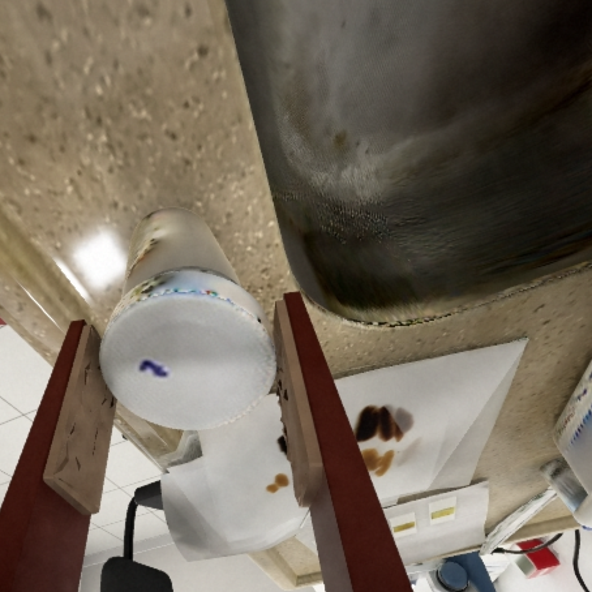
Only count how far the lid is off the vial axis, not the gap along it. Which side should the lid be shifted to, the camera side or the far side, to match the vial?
The far side, 4.2 mm.
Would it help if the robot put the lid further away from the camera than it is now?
Yes
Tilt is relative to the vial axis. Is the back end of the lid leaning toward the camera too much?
Yes
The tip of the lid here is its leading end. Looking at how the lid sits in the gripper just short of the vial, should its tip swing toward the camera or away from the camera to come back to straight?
Its tip should swing 7.2° toward the camera.
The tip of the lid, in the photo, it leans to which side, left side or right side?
right
